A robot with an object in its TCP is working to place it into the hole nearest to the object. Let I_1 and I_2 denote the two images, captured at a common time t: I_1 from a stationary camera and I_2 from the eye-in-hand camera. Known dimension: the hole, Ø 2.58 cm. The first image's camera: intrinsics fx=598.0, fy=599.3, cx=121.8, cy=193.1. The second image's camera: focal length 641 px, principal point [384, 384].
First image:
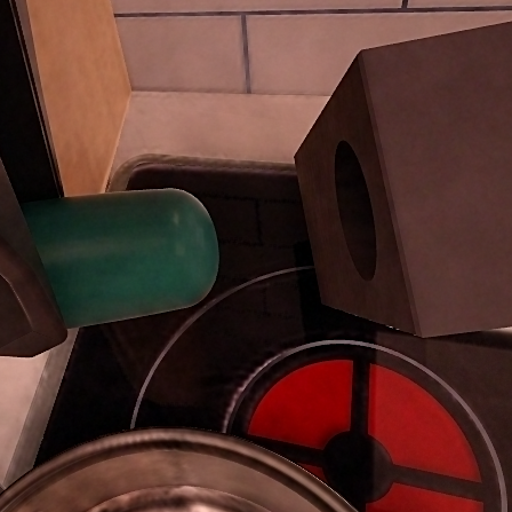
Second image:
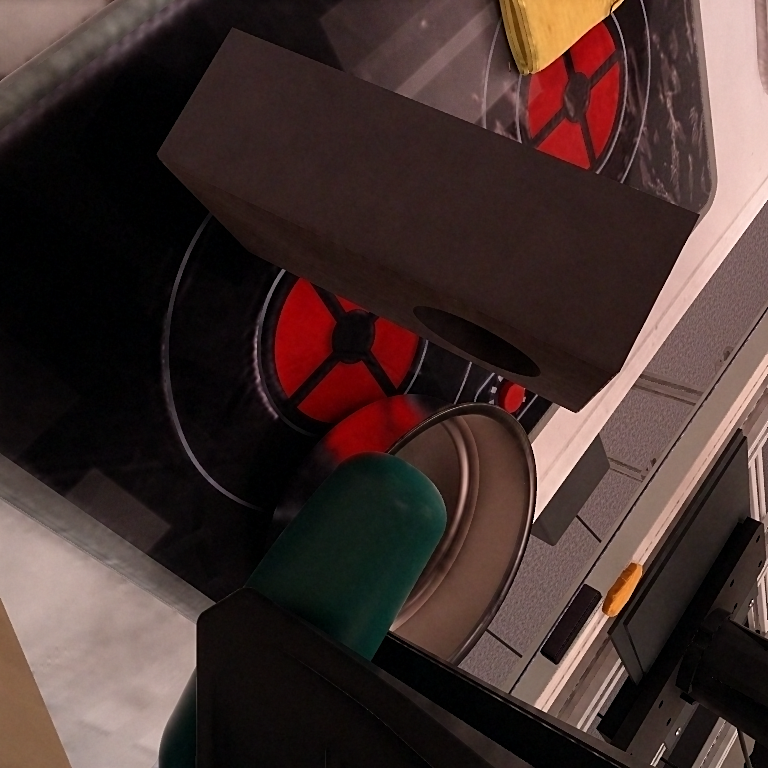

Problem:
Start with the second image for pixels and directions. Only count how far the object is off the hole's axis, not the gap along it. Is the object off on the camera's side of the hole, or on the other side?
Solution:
the other side
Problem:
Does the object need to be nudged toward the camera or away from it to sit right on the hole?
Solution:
Toward it
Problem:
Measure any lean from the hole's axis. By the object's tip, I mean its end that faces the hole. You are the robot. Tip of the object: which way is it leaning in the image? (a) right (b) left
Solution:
a
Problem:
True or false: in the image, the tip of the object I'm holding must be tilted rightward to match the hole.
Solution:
False
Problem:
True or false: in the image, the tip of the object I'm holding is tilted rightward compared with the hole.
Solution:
True
